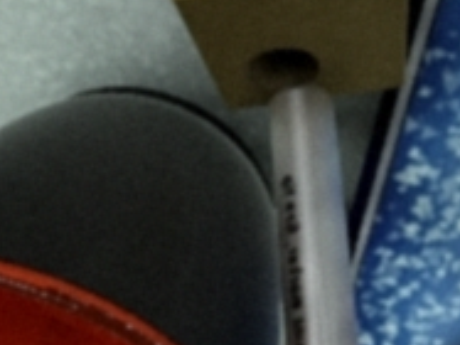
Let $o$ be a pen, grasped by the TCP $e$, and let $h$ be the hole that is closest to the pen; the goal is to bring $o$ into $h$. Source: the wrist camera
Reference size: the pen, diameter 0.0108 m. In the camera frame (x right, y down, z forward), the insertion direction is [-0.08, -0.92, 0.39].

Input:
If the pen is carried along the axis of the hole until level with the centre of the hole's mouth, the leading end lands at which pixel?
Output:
(299, 86)

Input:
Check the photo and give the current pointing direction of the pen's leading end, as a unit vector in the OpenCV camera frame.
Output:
[-0.08, -0.92, 0.39]

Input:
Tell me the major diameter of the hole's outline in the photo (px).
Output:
74 px

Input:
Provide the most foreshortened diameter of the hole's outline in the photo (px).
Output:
41 px

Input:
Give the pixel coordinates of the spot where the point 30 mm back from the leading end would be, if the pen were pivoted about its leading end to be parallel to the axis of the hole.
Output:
(315, 270)

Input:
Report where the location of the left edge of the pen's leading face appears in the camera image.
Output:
(269, 101)

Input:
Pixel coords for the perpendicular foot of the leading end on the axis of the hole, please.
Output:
(284, 83)

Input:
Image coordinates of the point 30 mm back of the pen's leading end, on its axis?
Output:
(315, 270)

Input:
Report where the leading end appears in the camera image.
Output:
(300, 98)

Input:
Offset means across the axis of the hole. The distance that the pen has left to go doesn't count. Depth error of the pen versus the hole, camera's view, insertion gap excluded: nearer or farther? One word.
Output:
farther

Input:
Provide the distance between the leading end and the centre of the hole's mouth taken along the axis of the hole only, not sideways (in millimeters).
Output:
2.5 mm

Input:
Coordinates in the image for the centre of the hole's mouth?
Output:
(283, 70)

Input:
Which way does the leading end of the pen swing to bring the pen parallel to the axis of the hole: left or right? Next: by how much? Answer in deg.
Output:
0°
